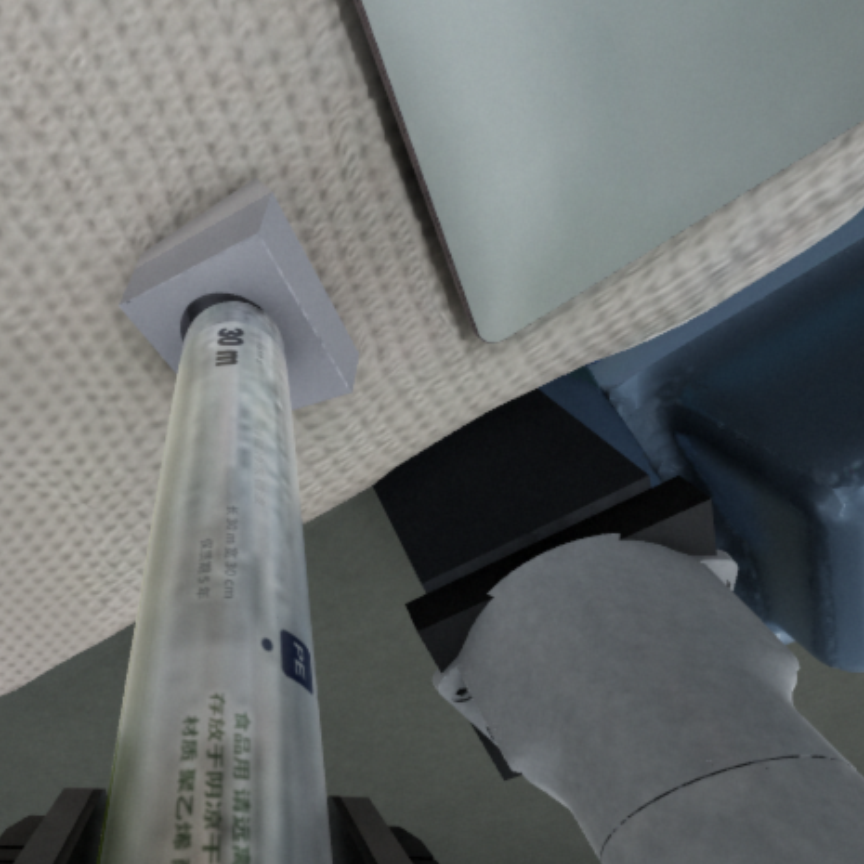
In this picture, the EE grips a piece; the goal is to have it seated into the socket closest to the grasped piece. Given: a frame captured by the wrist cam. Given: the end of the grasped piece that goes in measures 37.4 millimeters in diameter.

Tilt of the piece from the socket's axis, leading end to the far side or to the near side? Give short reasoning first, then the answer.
Leading end at (233, 351)
50 mm back along its center line: (231, 427)
If it were straight, that would be at (200, 457)
The difference has a component of 31.4 px to the near side
At about 1.96 px/mm, that's 31.4 / 1.96 = 16.0 mm
Its back end leans asin(16.0 / 50) = 19° that way, so its leading end points to the far side
Answer: Far side
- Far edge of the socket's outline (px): (218, 374)
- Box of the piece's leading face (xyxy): [183, 299, 283, 397]
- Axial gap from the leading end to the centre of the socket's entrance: 6.0 mm
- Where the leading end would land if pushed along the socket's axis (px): (237, 340)
